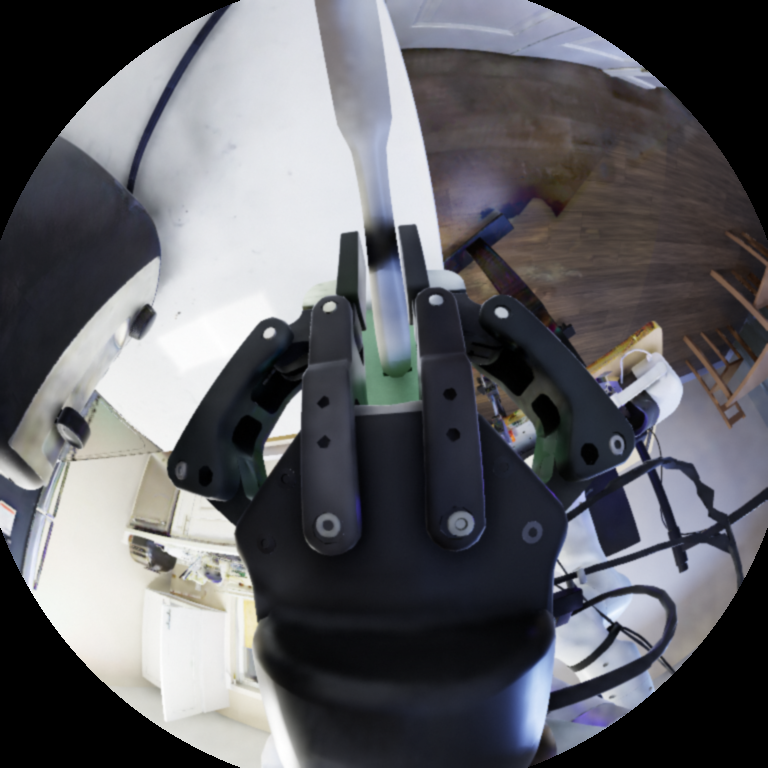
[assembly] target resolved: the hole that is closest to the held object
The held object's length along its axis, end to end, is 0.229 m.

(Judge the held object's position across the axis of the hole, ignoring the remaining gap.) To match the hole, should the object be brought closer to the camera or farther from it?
Farther
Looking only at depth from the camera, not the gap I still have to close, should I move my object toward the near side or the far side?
Toward the far side.
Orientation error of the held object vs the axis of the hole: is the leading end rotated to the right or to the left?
left
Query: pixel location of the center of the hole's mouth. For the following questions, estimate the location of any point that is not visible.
(397, 372)
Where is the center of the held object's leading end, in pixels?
(397, 376)
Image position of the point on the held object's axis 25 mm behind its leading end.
(393, 343)
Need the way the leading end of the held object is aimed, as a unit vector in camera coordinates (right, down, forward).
[0.11, 0.66, 0.74]
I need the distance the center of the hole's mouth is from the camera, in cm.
17.1 cm
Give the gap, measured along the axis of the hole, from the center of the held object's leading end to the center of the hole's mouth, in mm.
2
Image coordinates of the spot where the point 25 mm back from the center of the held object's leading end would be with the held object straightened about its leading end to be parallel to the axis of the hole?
(388, 344)
